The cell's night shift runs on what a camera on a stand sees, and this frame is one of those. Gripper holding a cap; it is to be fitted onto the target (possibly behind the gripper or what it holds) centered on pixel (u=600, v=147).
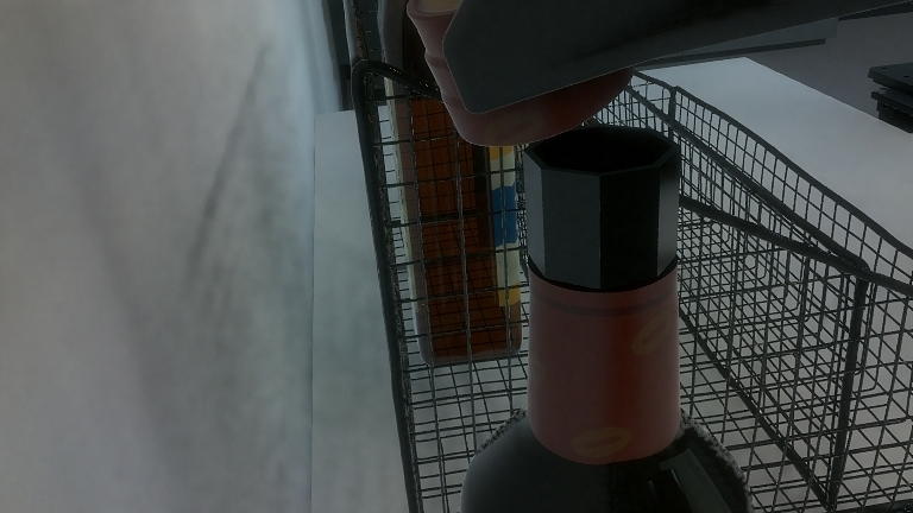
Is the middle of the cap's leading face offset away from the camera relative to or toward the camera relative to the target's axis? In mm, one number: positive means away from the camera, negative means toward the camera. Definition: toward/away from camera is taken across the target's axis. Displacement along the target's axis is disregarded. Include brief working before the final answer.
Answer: Bottom at (546, 102), target at (600, 147)
Gap along the axis ≈ 8.0 mm
Pushed straight on, it lands at (547, 145)
Its miss has a component of 4.1 px away from the camera
Scale that way ≈ 1.9 px/mm
Offset = 4.1 / 1.9 = 2.2 mm
So: 2.2
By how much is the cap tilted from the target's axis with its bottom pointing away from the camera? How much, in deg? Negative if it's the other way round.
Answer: 10
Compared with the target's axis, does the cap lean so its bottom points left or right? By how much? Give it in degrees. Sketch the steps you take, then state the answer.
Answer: Bottom at (546, 102)
10 mm back along its center line: (526, 50)
If it were straight, that would be at (544, 44)
The difference has a component of 17.0 px left
At about 6.0 px/mm, that's 17.0 / 6.0 = 2.8 mm
Its tail end leans asin(2.8 / 10) = 16° that way, so its bottom points right
So: right, 16 degrees
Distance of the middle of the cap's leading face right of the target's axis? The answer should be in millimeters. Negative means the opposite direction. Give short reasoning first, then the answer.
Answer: Bottom at (546, 102), target at (600, 147)
Gap along the axis ≈ 8.0 mm
Pushed straight on, it lands at (547, 145)
Its miss has a component of 52.8 px left
Scale that way ≈ 5.75 px/mm
Offset = 52.8 / 5.75 = 9.2 mm
So: -9.2
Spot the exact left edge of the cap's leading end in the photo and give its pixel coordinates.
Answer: (461, 128)
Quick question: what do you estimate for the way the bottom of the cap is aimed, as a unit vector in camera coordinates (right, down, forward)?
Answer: [0.38, 0.76, 0.53]
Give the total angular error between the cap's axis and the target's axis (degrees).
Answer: 19 degrees
